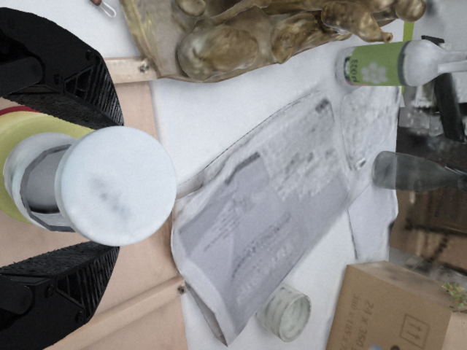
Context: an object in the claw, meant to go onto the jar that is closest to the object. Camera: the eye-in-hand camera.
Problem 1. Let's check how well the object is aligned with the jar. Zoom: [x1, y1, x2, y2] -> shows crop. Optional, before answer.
[10, 40, 240, 270]
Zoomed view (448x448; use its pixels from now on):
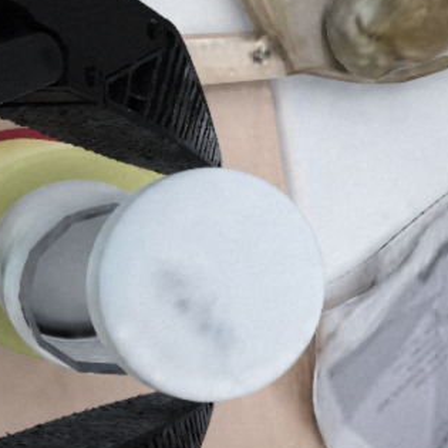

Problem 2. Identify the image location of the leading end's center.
(209,283)

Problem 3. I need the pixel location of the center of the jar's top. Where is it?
(124,292)

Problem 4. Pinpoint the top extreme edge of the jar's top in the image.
(113,206)

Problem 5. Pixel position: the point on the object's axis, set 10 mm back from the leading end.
(225,284)

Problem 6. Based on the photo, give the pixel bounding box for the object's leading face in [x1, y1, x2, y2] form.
[86, 171, 307, 397]

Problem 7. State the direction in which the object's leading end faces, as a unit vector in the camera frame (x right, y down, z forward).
[-0.67, 0.01, 0.74]

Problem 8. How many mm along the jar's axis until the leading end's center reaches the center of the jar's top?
41.4 mm

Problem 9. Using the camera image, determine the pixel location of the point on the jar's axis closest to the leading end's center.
(170,329)

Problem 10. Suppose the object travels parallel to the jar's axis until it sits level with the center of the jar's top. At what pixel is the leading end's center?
(157,254)

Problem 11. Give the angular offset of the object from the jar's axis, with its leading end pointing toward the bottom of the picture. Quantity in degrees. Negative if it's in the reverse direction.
+11.5

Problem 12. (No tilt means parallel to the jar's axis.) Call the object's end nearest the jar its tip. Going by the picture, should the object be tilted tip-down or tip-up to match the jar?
tip-up

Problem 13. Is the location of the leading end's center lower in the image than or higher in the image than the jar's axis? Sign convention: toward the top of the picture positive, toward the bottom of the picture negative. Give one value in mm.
+10.1

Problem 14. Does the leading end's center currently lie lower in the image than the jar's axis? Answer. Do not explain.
no

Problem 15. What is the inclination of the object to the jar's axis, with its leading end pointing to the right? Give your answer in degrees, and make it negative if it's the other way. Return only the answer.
-3.0

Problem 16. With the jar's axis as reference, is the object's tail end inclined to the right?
yes
